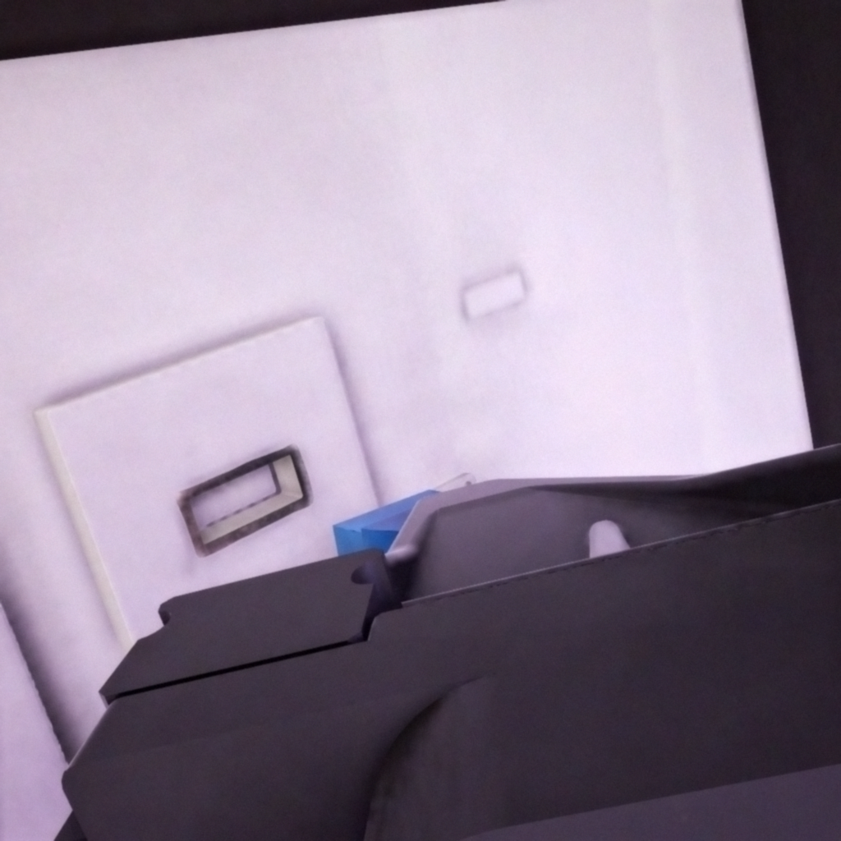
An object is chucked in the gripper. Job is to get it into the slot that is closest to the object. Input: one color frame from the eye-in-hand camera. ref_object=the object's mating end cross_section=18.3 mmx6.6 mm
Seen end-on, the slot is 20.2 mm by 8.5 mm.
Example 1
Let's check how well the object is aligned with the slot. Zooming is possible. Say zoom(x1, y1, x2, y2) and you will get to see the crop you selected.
zoom(50, 350, 420, 720)
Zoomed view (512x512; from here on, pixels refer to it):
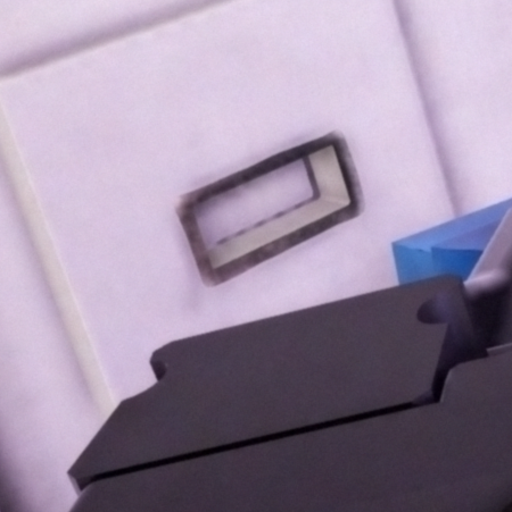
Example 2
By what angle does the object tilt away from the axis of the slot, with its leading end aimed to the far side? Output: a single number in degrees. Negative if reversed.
-1
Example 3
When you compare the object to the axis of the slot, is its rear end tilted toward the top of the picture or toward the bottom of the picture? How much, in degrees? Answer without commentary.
0°
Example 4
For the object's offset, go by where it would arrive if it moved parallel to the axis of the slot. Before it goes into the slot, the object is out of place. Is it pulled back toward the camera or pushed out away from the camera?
Pushed out
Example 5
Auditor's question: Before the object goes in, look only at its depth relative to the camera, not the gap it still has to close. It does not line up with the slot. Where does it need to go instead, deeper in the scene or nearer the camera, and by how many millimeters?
Nearer the camera, 9 mm
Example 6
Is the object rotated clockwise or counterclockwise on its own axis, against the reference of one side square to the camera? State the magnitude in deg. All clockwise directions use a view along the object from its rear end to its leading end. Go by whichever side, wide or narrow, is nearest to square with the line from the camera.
29° counterclockwise
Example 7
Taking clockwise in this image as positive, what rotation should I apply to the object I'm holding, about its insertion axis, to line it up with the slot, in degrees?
-7°
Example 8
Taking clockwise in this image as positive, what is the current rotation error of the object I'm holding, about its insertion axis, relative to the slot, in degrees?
+7°
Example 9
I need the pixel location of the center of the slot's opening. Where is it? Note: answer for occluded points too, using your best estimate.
(276, 205)
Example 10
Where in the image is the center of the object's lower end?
(465, 245)
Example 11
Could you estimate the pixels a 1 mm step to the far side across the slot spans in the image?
7.4
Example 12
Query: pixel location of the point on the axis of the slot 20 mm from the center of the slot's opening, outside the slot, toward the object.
(360, 224)
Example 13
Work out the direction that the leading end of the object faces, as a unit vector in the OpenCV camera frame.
[-0.61, -0.05, 0.79]
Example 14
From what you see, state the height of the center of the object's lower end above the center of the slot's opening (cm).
2.7
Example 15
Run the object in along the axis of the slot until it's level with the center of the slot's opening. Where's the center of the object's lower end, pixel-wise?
(342, 217)
